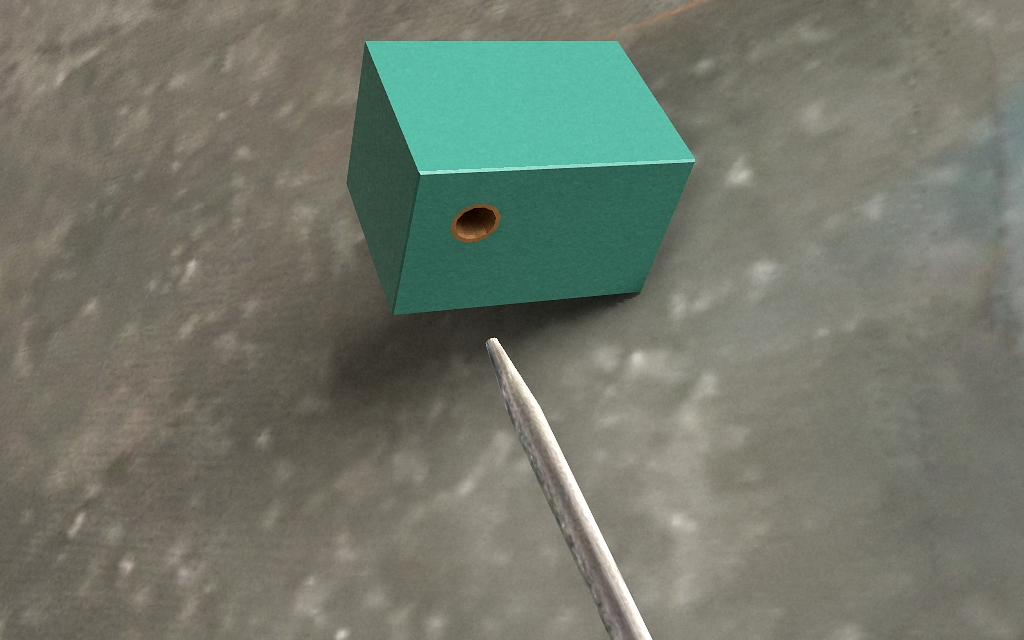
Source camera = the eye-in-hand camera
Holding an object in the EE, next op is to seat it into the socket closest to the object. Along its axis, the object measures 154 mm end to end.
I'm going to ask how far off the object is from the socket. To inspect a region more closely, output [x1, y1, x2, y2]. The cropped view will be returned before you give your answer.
[310, 90, 660, 440]
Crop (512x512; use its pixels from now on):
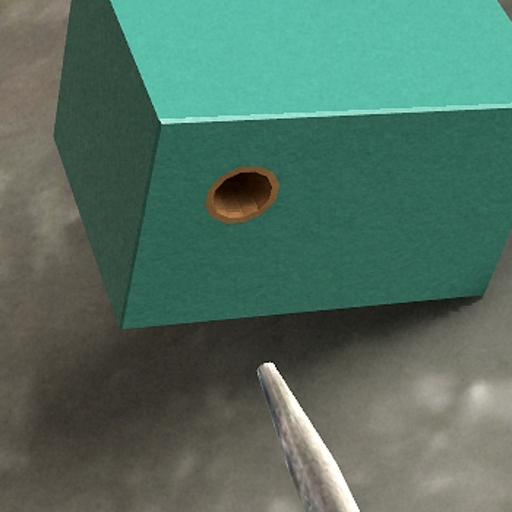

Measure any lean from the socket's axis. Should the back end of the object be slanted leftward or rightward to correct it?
It should be slanted leftward.

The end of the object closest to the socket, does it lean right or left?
It leans left.

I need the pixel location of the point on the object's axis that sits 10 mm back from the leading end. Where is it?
(300, 442)

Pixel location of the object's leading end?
(265, 368)

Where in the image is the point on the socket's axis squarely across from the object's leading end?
(314, 359)

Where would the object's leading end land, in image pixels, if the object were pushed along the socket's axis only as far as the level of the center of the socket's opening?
(196, 201)

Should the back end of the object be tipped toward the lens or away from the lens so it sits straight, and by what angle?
Toward the lens, 8°

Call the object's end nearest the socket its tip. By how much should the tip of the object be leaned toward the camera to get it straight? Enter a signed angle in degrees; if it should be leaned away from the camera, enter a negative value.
-8°

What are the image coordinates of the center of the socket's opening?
(242, 195)

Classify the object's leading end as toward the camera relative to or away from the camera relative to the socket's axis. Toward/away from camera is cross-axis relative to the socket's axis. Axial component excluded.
Toward

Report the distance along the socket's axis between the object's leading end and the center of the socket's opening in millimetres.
27.0 mm

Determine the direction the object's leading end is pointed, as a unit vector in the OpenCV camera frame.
[-0.38, -0.78, 0.50]
